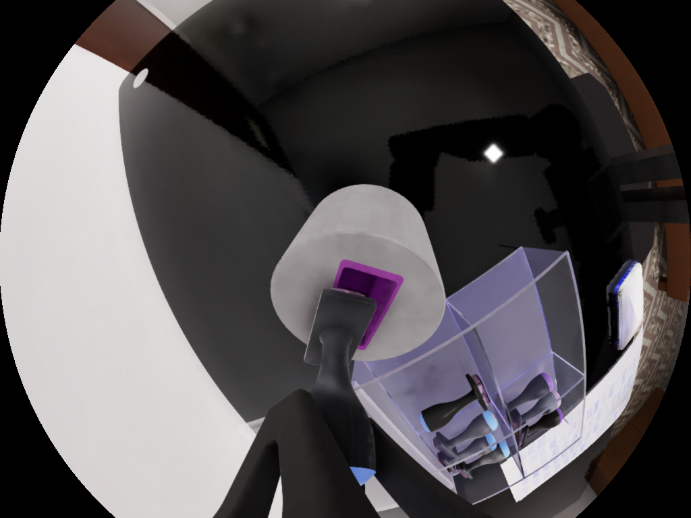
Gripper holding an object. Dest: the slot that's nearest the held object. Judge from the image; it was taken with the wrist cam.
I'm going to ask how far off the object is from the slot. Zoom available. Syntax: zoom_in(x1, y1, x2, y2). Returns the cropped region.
zoom_in(180, 220, 470, 510)
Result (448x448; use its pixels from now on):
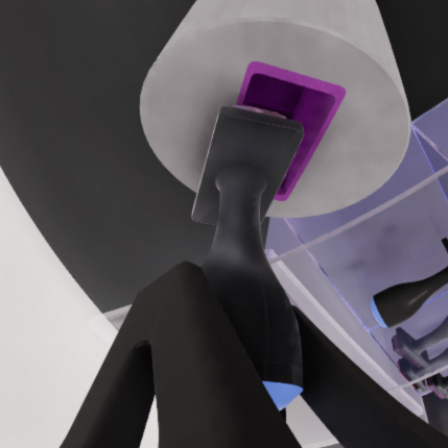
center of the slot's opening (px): x=270, y=143
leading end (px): x=242, y=158
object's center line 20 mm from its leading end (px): x=239, y=222
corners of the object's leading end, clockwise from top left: x=233, y=100, x=286, y=112, x=249, y=202, x=206, y=194
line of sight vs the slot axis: 46 deg
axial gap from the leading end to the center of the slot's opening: 2.5 mm
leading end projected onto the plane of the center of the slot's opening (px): x=244, y=151
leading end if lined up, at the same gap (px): x=269, y=151

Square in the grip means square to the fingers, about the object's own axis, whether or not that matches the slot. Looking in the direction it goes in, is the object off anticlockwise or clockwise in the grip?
anticlockwise

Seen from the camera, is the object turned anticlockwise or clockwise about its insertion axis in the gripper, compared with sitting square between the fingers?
Anticlockwise

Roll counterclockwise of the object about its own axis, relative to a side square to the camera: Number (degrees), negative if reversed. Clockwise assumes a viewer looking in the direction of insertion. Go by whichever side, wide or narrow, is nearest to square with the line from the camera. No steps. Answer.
-12

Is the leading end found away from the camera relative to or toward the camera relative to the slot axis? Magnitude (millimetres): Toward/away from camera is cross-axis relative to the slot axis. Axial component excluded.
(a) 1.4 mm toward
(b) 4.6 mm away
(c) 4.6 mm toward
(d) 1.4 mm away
b

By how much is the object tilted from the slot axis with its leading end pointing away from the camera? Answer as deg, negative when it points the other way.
5

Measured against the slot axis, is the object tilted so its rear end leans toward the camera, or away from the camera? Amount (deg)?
toward, 5 deg

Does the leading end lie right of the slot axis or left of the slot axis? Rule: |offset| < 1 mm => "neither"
left

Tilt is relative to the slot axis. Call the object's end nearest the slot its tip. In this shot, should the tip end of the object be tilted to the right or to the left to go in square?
It should be tilted to the right.
